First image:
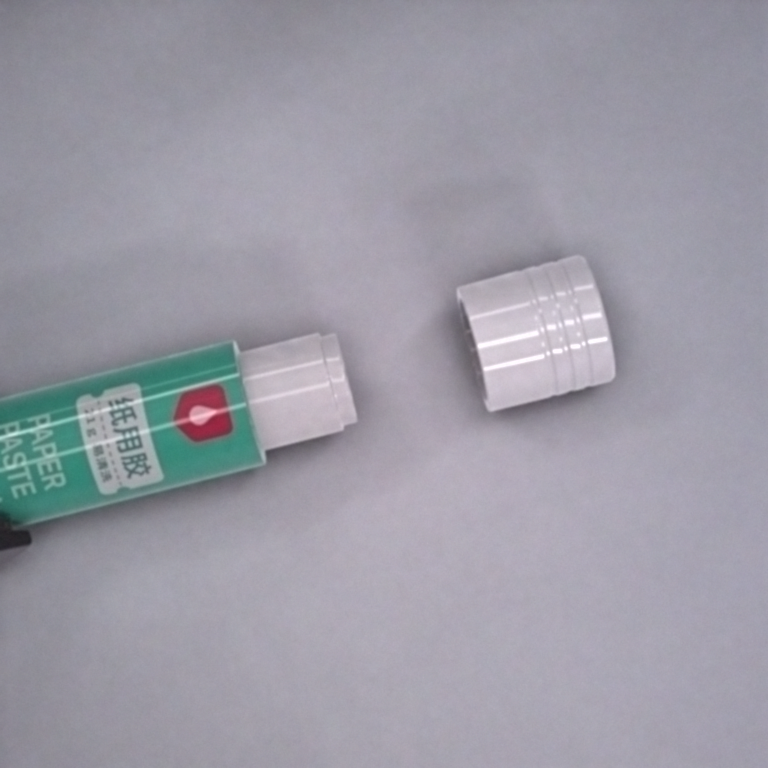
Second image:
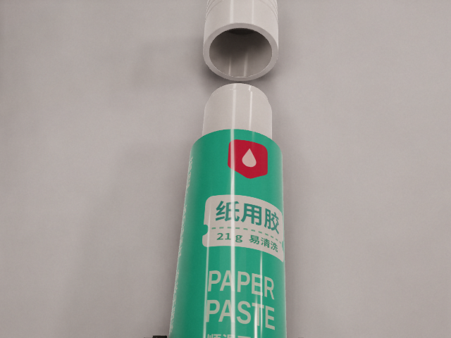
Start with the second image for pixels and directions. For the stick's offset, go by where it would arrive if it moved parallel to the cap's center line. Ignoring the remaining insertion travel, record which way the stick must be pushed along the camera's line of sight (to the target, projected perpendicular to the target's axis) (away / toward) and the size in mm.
Away, 3.2 mm
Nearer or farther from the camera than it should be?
nearer
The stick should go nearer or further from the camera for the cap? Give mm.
Further, 3.2 mm.
